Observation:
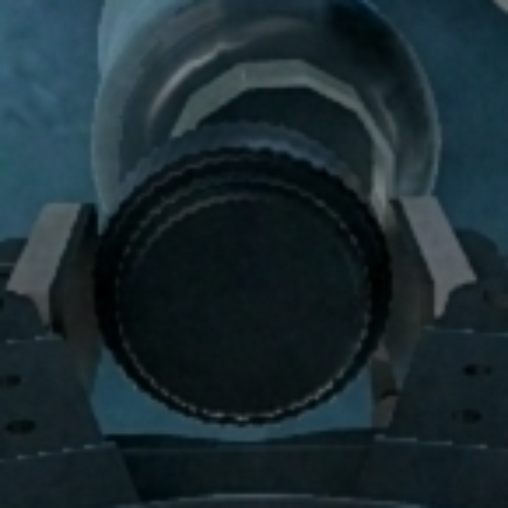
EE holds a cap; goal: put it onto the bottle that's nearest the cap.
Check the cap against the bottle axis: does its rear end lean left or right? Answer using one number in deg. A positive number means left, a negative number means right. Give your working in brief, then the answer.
Leading end at [242, 257]
20 mm back along its center line: [242, 308]
If it were straight, that would be at [251, 308]
The difference has a component of 9.4 px left
At about 7.52 px/mm, that's 9.4 / 7.52 = 1.3 mm
Its rear end leans asin(1.3 / 20) = 4° that way, so its leading end points right
Answer: 4
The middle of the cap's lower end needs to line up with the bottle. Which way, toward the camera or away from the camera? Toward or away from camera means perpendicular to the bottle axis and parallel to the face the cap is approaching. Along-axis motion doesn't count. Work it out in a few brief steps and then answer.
Leading end at [242, 257], bottle at [280, 191]
Gap along the axis ≈ 9.7 mm
Pushed straight on, it lands at [238, 236]
Its miss has a component of 34.0 px away from the camera
Scale that way ≈ 6.22 px/mm
Offset = 34.0 / 6.22 = 5.5 mm
Answer: Toward
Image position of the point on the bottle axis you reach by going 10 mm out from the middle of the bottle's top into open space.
[286, 211]
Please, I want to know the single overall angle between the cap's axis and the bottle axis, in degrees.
4°
